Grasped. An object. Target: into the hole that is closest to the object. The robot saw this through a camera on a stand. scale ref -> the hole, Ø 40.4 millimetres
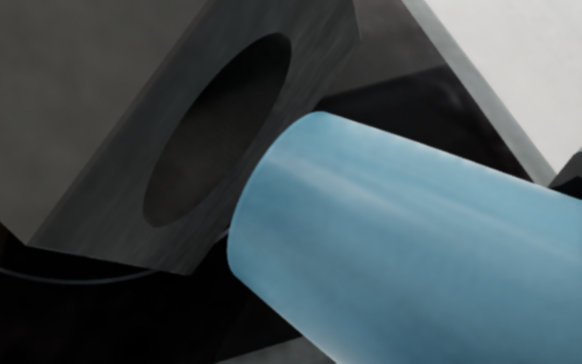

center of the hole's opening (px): [220, 133]
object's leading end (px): [285, 196]
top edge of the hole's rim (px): [289, 38]
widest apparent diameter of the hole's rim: 233 px
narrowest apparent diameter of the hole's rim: 71 px
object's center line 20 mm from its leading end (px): [394, 258]
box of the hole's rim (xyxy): [142, 32, 291, 227]
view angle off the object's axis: 67.5°
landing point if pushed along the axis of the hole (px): [218, 147]
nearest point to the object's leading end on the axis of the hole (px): [289, 182]
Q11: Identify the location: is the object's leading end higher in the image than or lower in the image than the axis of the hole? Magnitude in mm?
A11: 2.3 mm lower
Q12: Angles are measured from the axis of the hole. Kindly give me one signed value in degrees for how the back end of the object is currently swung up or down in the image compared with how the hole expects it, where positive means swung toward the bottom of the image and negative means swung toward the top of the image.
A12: -6.4°
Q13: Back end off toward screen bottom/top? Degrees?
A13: Toward screen top, 6.4°
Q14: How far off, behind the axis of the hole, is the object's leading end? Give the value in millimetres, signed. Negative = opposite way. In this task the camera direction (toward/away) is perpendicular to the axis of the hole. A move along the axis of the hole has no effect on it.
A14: 4.0
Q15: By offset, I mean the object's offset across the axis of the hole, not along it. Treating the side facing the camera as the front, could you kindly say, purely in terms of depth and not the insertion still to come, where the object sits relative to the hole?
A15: Behind it
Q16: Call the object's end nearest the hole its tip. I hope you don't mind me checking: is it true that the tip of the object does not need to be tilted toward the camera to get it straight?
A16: No
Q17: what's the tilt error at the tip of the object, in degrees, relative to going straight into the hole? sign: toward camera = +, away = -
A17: -11.5°
